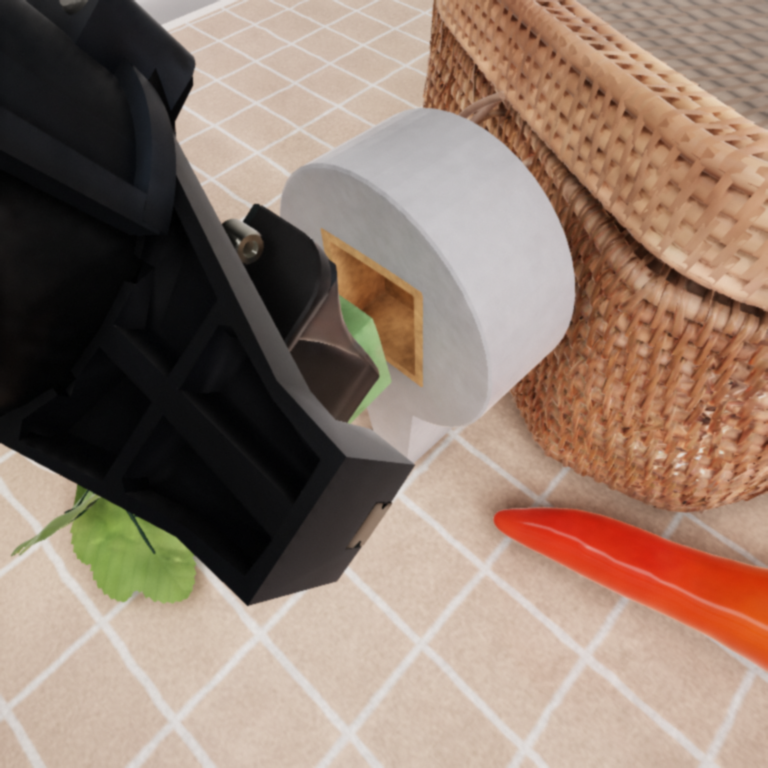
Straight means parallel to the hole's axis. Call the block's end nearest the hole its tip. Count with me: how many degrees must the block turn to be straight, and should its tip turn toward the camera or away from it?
7 degrees, away from the camera.
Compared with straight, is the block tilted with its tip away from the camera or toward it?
It's tilted with its tip toward the camera.
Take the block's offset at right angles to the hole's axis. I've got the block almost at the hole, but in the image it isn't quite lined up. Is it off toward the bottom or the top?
top
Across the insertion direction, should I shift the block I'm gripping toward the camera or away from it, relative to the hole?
I should shift it away from the camera.
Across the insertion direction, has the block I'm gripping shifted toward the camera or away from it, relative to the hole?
It has shifted toward the camera.
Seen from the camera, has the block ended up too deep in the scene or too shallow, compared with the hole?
Too shallow
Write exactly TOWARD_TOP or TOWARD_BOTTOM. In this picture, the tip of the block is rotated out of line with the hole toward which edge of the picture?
TOWARD_TOP
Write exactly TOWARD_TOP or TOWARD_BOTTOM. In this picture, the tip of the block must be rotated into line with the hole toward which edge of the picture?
TOWARD_BOTTOM
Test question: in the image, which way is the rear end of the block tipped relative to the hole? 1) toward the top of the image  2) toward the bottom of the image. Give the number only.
2
